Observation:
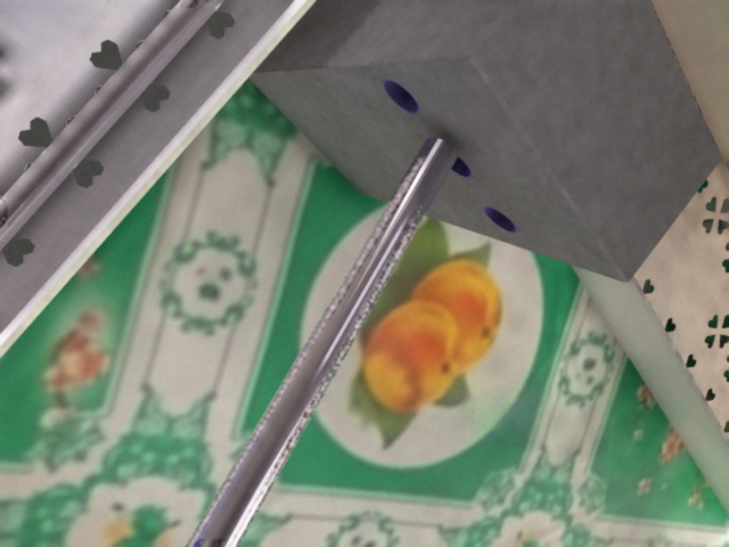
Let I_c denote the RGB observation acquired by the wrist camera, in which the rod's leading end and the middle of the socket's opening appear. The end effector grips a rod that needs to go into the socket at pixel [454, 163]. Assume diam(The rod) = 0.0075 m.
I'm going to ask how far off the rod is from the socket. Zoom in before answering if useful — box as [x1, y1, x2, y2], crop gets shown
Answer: [300, 30, 520, 250]
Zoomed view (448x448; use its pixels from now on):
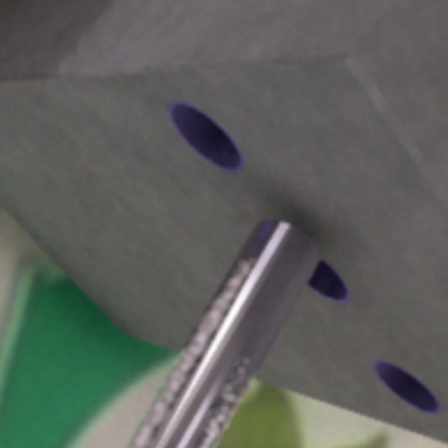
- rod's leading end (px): x=286, y=245
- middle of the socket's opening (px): x=314, y=272
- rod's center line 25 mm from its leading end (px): x=171, y=446
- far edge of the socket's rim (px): x=305, y=282
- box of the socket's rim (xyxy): [282, 244, 347, 299]
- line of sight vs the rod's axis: 58.0°
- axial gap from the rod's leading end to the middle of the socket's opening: 3 mm
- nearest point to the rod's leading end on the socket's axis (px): x=297, y=292
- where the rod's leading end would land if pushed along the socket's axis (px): x=303, y=224
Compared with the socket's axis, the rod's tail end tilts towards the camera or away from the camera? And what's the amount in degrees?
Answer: towards, 12.9°
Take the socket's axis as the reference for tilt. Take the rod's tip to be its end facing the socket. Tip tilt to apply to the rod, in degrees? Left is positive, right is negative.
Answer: -8.4°
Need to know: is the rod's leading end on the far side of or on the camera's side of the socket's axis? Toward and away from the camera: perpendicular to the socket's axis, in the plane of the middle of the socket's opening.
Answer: camera's side
